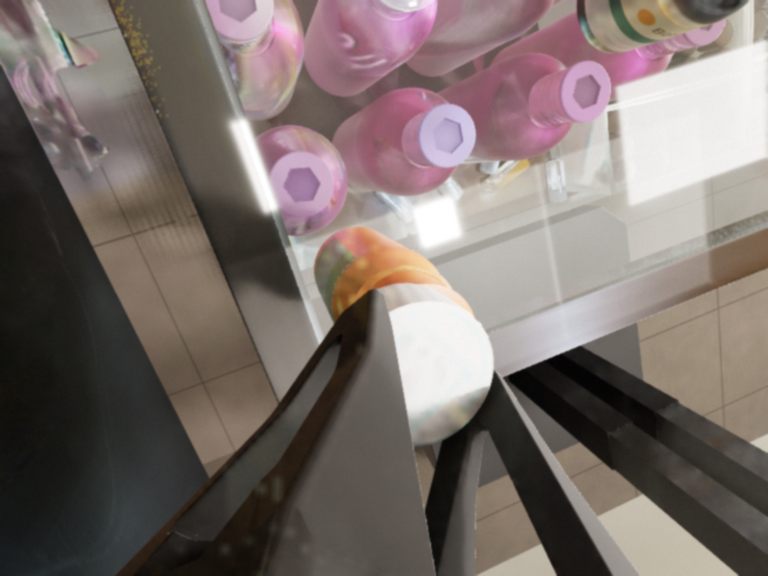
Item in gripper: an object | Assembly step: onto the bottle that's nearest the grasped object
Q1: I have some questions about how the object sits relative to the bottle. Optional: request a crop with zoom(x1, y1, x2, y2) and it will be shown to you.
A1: zoom(190, 150, 550, 510)
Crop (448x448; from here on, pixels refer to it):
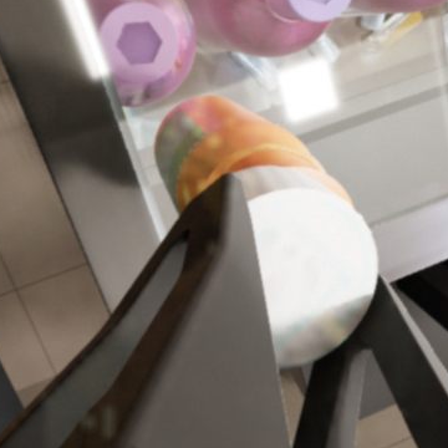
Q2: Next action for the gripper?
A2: Shift the object 12 mm right and 3 mm down in the image. Then push it straight on.
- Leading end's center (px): (261, 248)
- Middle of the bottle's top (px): (290, 236)
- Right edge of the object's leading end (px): (341, 240)
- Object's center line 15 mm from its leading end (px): (281, 275)
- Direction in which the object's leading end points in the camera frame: [-0.26, -0.25, 0.93]
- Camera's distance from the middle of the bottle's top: 15.3 cm
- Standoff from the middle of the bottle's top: 13 mm
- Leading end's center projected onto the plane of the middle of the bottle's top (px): (246, 229)
